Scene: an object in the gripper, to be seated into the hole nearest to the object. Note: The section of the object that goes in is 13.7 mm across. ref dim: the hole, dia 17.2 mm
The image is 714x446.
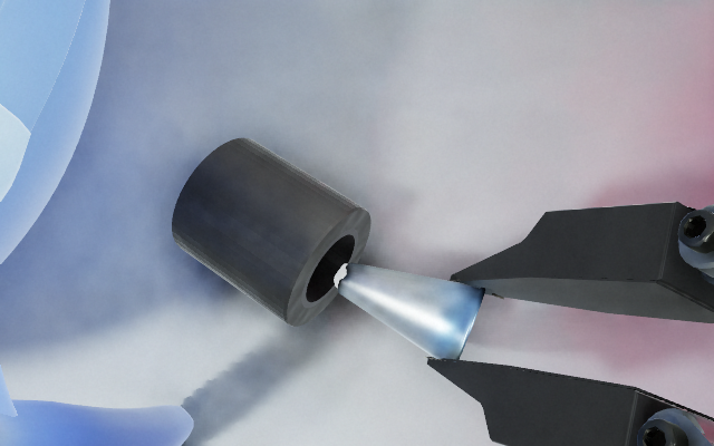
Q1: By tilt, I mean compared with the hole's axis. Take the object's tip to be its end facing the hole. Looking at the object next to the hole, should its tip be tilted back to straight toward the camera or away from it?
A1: Its tip should be tilted back away from the camera.
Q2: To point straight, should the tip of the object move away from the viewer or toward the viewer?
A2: away
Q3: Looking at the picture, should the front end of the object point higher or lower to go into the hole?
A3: higher
